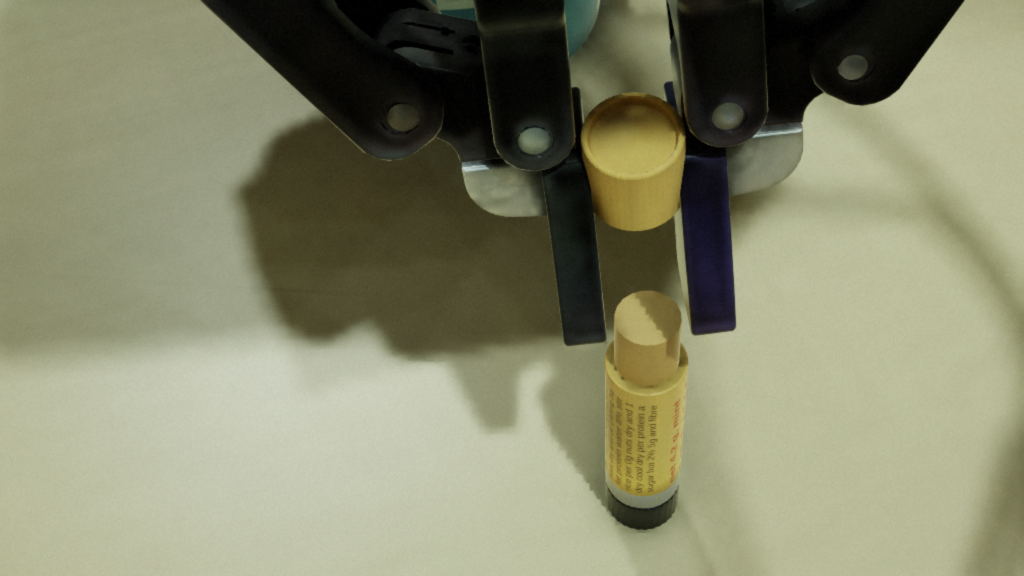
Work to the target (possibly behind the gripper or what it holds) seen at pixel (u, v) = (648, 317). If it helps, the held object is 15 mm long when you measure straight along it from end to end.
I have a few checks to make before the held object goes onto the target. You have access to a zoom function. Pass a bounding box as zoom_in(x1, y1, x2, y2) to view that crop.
zoom_in(470, 10, 840, 380)
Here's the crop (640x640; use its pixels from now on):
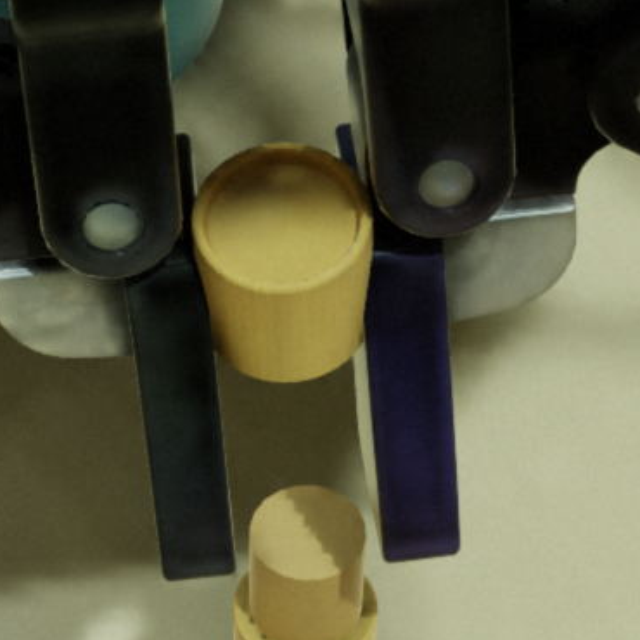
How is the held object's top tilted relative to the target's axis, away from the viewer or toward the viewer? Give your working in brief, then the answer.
Bottom at x=286, y=310
10 mm back along its center line: x=283, y=249
If it were straight, that would be at x=288, y=236
The difference has a component of 12.0 px toward the viewer
At about 8.75 px/mm, that's 12.0 / 8.75 = 1.4 mm
Its top leans asin(1.4 / 10) = 8° that way, so its bottom points away from the viewer
=> Toward
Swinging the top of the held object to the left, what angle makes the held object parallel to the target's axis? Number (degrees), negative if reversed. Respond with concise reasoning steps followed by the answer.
Bottom at x=286, y=310
10 mm back along its center line: x=283, y=249
If it were straight, that would be at x=288, y=236
The difference has a component of 4.9 px to the left
At about 11.63 px/mm, that's 4.9 / 11.63 = 0.4 mm
Its top leans asin(0.4 / 10) = 2° that way, so its bottom points to the right
=> -2
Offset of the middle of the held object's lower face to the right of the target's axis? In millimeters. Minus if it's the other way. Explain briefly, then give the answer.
Bottom at x=286, y=310, target at x=307, y=532
Gap along the axis ≈ 34.4 mm
Pushed straight on, it lands at x=281, y=531
Its miss has a component of 26.1 px to the left
Scale that way ≈ 10.06 px/mm
Offset = 26.1 / 10.06 = 2.6 mm
=> -2.6
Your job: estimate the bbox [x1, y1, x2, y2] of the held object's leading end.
[201, 239, 372, 384]
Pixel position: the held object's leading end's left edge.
x=201, y=310
